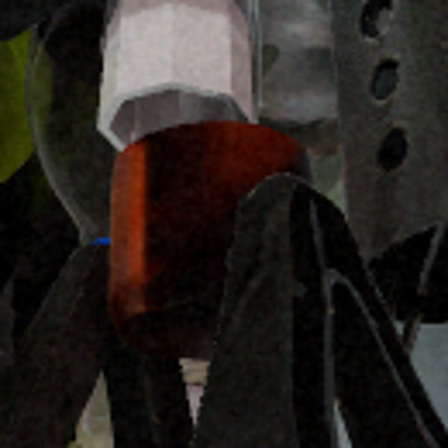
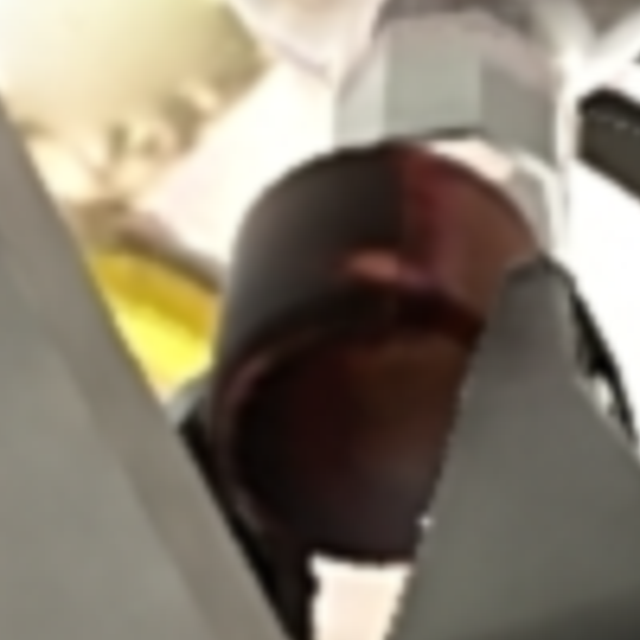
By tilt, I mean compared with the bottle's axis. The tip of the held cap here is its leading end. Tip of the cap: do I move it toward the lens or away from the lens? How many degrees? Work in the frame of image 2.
Toward the lens, 2°

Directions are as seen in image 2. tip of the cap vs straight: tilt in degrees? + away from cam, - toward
+2°

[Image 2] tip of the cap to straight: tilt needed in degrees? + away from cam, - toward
-2°

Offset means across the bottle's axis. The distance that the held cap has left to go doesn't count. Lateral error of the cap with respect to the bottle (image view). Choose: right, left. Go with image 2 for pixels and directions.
Left

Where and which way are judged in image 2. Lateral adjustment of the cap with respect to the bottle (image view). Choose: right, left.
Right
